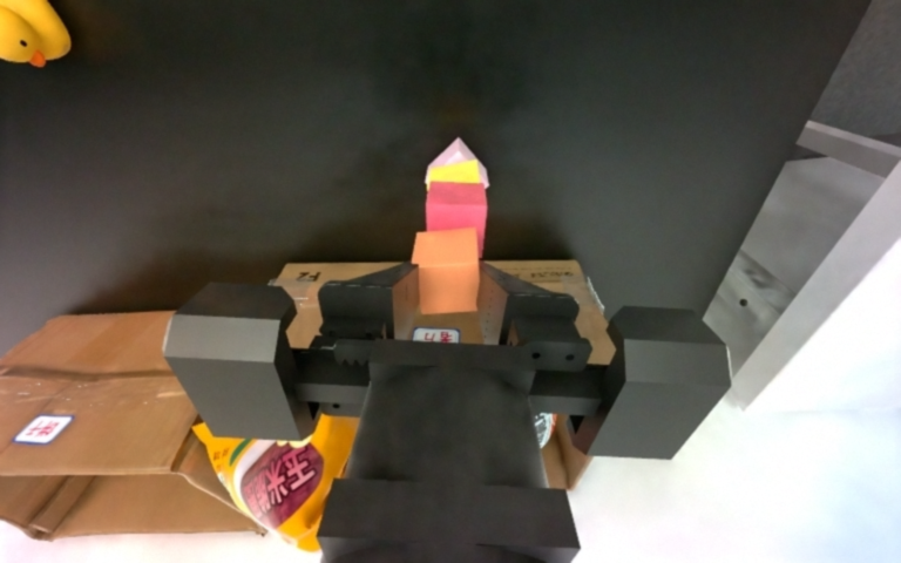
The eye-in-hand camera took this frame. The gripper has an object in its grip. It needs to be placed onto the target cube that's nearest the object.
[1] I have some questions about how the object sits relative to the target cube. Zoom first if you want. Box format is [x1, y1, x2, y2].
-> [370, 170, 520, 320]
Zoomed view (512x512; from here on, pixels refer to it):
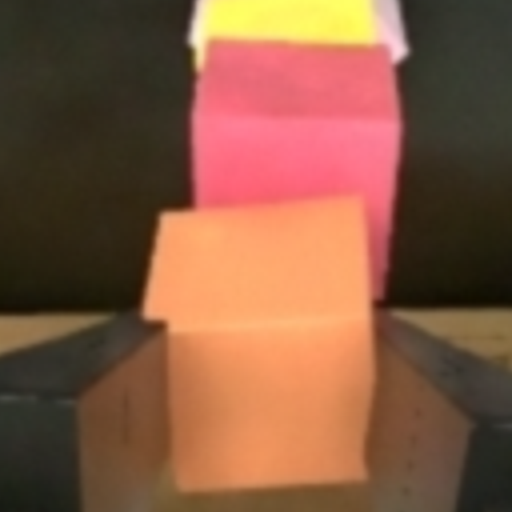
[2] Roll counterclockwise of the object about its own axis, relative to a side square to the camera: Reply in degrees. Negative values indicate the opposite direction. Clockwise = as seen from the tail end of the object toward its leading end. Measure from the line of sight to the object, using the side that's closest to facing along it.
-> 9
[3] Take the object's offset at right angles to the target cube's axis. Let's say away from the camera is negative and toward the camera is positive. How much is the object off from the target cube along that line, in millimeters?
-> -13.3 mm
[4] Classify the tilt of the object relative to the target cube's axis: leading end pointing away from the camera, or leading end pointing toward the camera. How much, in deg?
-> 1° toward
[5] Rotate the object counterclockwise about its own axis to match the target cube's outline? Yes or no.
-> No
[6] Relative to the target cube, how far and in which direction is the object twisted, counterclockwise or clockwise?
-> It's twisted 9° counterclockwise.
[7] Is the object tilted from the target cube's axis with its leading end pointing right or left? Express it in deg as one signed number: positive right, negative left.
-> 0
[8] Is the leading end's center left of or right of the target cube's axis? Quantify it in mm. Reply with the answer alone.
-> 3.2 mm left
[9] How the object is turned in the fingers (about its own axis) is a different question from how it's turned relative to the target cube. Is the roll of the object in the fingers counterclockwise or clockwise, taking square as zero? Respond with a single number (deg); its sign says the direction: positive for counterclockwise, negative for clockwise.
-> 10
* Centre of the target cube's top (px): (293, 215)
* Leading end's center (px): (273, 283)
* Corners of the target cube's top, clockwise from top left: (191, 114), (404, 122), (383, 304), (195, 296)
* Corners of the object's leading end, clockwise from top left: (161, 210), (363, 192), (375, 350), (194, 363)
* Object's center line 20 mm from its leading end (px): (270, 352)
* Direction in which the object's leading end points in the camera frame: [0.03, -0.65, 0.76]
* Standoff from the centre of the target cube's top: 2.1 mm
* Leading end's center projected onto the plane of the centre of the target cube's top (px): (274, 277)
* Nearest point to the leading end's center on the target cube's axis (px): (293, 221)
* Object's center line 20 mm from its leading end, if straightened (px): (271, 350)
